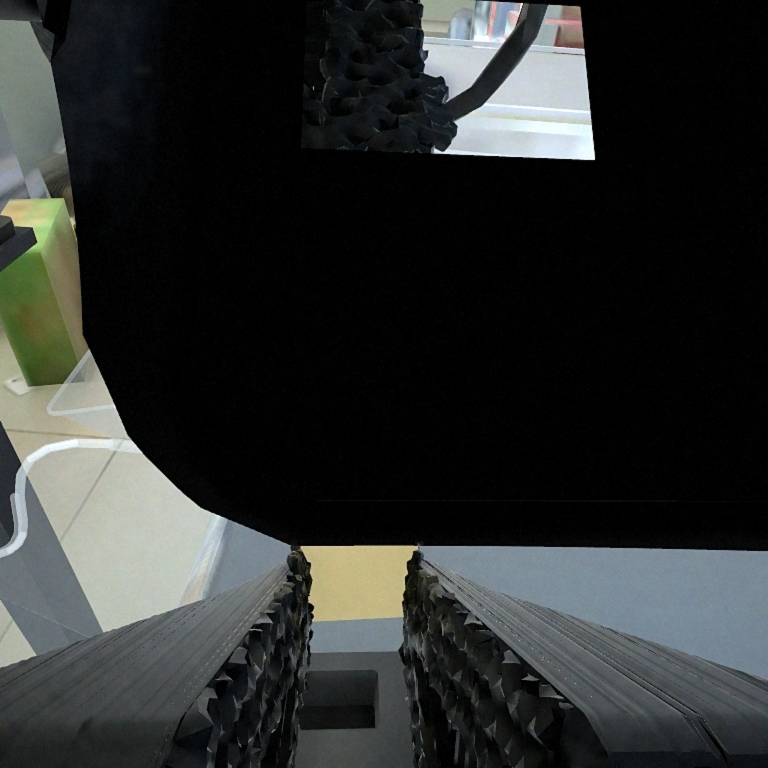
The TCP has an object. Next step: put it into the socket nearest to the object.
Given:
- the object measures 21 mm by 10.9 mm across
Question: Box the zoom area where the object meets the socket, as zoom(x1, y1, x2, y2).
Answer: zoom(220, 468, 520, 768)
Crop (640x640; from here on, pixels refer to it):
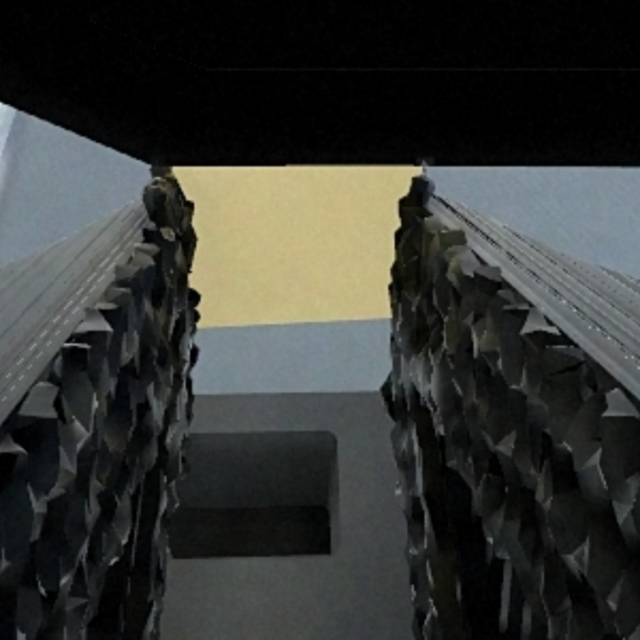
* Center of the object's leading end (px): (289, 277)
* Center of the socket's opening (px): (233, 492)
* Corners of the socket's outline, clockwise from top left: (131, 434), (336, 430), (341, 554), (119, 560)
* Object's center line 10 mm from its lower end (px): (291, 203)
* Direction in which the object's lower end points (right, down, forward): [-0.05, 0.86, 0.51]
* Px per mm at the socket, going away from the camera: 9.7
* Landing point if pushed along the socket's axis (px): (282, 450)
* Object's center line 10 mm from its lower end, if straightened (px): (291, 214)
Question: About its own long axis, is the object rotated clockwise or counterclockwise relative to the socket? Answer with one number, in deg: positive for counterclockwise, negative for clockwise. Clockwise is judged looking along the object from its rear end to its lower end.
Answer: 2
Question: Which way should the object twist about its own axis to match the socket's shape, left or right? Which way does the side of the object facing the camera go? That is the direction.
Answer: Left
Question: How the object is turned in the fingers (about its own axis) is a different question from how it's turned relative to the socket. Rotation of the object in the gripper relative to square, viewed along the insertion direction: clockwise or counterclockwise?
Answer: Counterclockwise
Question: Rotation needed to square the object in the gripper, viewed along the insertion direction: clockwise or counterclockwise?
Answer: Clockwise
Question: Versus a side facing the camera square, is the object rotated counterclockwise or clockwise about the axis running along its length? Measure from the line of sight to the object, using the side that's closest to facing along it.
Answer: Counterclockwise
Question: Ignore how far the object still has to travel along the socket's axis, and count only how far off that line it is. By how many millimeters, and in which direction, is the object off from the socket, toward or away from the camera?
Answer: 4.4 mm away from the camera
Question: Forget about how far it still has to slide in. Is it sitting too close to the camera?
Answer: No
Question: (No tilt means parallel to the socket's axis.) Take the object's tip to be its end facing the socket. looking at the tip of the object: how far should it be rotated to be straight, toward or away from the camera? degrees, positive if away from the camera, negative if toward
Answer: +7°
